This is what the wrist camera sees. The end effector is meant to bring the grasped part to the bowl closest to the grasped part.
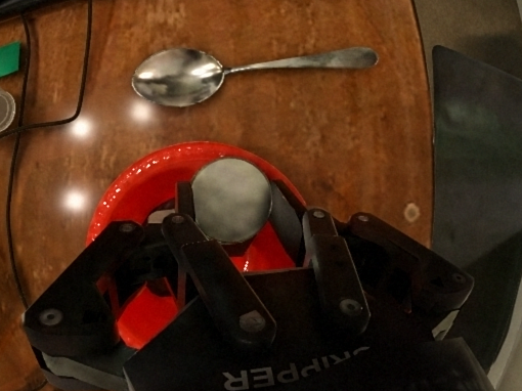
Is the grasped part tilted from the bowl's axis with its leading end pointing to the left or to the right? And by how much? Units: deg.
left, 8°
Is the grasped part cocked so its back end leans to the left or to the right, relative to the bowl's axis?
right
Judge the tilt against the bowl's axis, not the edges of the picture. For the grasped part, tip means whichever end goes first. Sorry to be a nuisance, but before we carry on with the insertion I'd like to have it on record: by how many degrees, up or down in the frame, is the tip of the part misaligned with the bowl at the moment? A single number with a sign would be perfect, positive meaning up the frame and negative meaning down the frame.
-8°
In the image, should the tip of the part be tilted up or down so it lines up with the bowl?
up
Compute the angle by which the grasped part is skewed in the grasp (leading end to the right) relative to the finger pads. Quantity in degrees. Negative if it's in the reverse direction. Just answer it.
1
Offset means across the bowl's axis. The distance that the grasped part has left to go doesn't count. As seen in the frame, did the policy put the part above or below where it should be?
Above
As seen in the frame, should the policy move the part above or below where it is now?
Below
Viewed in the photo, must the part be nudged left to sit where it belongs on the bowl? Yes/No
Yes
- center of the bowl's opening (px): (202, 267)
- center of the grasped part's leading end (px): (228, 201)
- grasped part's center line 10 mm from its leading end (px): (231, 199)
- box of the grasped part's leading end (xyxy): [185, 159, 268, 244]
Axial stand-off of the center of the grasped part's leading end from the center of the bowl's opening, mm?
Hard to tell when looking along the axis: roughly 0 to 19 mm. A look from the side would settle it.
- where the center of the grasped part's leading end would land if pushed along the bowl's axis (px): (227, 199)
